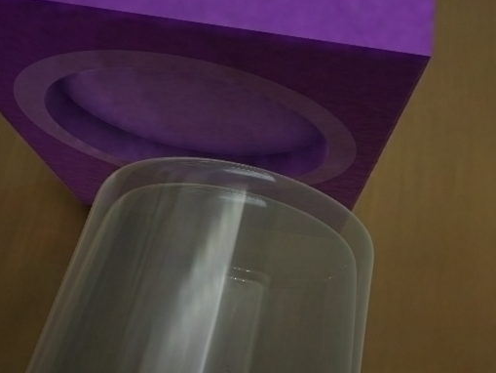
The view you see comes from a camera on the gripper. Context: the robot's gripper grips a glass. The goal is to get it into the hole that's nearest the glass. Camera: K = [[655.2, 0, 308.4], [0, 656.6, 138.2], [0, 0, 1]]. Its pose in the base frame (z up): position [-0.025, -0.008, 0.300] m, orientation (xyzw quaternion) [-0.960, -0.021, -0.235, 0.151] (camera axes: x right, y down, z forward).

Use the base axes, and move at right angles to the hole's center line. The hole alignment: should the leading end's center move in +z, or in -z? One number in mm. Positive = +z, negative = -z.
-7.0
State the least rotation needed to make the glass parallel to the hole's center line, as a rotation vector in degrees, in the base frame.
[6, -1, 7]
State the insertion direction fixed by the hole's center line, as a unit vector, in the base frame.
[0.17, 0.99, 0.00]
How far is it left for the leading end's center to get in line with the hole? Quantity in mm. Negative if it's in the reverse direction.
18.6
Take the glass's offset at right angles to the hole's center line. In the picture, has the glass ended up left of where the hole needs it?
No
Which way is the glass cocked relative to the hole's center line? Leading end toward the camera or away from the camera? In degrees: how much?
7° away
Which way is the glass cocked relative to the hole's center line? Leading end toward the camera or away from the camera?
Away
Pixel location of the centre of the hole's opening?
(189, 135)
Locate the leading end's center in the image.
(239, 218)
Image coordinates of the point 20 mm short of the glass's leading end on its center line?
(222, 285)
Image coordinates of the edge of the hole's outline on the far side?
(187, 176)
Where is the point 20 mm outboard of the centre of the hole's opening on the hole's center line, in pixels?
(176, 200)
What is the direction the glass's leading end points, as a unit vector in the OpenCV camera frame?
[0.18, -0.85, 0.50]
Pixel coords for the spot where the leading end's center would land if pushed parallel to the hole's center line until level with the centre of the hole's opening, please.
(251, 144)
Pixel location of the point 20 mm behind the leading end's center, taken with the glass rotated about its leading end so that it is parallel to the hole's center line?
(228, 288)
